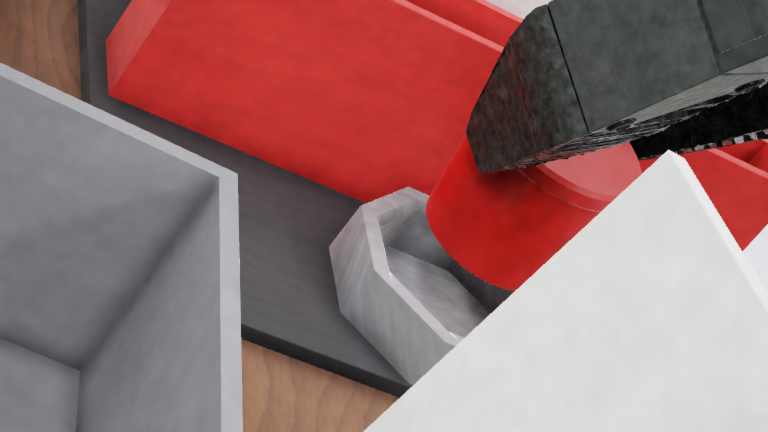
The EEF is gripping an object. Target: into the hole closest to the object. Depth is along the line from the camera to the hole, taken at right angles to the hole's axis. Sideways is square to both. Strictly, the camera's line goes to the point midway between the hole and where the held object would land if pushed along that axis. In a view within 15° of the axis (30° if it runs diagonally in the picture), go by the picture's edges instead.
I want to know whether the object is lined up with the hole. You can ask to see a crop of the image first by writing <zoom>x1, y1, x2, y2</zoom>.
<zoom>280, 50, 660, 430</zoom>
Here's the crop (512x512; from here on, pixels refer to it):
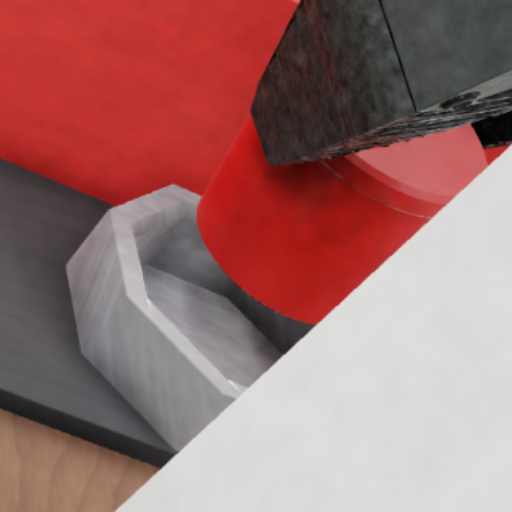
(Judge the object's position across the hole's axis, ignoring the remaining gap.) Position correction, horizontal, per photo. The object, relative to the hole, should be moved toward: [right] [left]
Right
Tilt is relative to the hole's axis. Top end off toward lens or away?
toward
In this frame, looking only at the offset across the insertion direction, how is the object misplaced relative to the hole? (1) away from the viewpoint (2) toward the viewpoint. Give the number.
1
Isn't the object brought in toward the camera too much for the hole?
No
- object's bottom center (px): (277,255)
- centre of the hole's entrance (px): (250,305)
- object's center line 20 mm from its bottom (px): (341,172)
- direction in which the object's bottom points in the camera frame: [-0.50, 0.69, 0.52]
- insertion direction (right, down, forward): [-0.54, 0.69, 0.48]
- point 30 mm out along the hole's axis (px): (352,181)
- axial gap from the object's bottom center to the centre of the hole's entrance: 10 mm
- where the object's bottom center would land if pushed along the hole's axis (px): (243,296)
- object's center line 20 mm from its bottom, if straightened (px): (346,171)
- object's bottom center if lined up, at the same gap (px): (284,263)
